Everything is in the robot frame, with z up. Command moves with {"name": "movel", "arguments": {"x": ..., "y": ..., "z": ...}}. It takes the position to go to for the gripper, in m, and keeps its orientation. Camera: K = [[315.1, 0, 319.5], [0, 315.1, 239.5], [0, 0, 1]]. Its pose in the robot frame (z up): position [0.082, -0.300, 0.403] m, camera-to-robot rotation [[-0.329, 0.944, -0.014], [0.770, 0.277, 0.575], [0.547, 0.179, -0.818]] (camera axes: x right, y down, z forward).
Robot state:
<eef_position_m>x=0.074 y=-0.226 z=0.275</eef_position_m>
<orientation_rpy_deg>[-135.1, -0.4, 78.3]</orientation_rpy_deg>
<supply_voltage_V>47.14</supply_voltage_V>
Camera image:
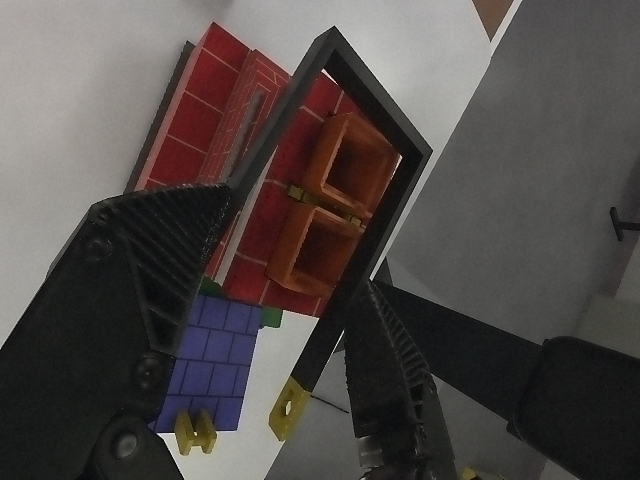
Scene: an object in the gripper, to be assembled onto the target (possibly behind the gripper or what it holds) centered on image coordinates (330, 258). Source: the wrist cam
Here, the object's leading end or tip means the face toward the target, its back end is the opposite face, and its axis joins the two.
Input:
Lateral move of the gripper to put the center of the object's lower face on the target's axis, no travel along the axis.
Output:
{"name": "movel", "arguments": {"x": 0.075, "y": -0.199, "z": 0.275}}
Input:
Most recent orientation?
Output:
[-135.1, -0.4, 78.3]
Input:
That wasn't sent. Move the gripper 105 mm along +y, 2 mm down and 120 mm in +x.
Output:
{"name": "movel", "arguments": {"x": 0.194, "y": -0.121, "z": 0.273}}
